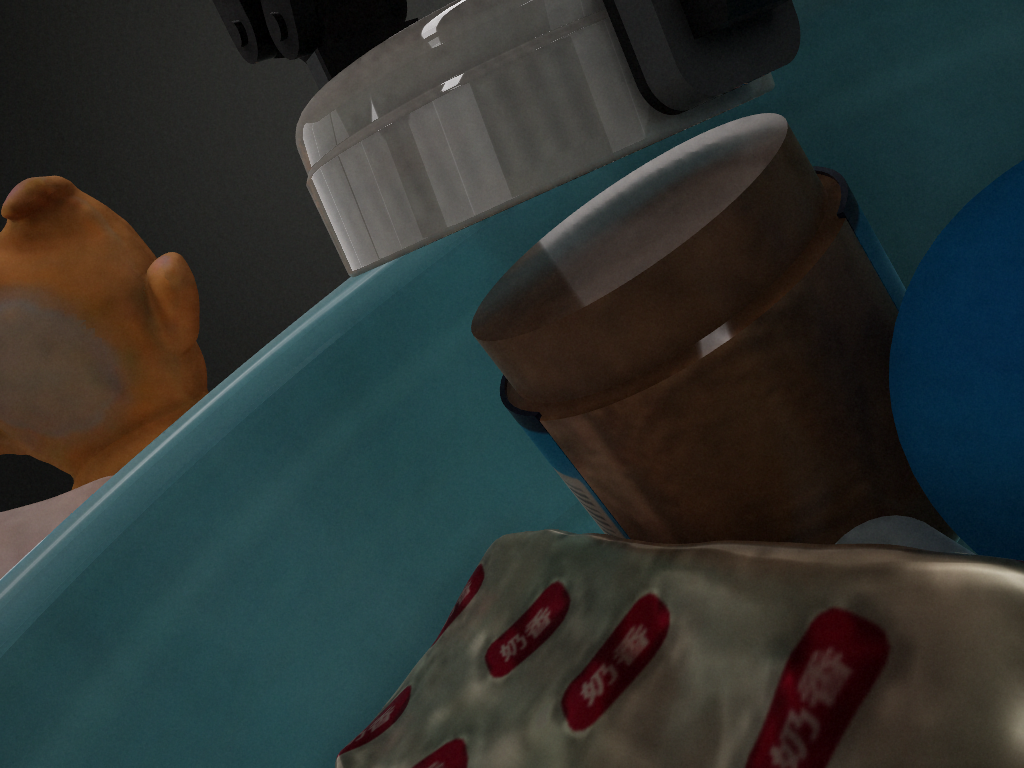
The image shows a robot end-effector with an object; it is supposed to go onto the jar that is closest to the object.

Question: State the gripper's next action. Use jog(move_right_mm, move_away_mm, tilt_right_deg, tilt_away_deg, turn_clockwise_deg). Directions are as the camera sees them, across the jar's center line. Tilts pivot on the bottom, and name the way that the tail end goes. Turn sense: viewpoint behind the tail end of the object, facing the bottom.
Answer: jog(4.8, 8.7, -12, -10, 0)
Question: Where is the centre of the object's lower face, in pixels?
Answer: (555, 187)
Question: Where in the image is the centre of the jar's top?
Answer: (617, 224)
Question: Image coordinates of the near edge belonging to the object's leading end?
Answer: (559, 185)
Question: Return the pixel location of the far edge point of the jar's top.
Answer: (595, 196)
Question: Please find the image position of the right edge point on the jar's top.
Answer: (777, 112)
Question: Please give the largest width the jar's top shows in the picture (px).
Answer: 381
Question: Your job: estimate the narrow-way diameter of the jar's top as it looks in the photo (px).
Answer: 89
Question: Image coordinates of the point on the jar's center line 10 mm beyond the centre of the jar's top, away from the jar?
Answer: (584, 175)
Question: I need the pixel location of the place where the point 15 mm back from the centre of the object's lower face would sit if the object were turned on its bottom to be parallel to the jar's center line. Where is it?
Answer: (499, 105)
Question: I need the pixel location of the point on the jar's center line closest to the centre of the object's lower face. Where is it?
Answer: (575, 162)
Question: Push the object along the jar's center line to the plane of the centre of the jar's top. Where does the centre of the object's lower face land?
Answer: (599, 252)
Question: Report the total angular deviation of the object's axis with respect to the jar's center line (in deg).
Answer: 15
